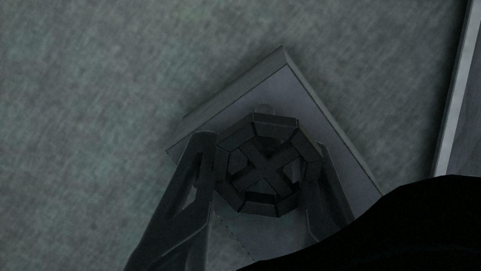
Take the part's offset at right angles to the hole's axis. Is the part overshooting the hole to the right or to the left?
right

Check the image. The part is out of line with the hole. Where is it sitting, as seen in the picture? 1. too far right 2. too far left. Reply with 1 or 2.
1

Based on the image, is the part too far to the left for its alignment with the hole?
No

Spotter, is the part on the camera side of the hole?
Yes

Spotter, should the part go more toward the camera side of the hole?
No

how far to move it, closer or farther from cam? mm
farther, 10 mm

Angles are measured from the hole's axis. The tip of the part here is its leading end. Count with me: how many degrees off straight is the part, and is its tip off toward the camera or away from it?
12 degrees, toward the camera.
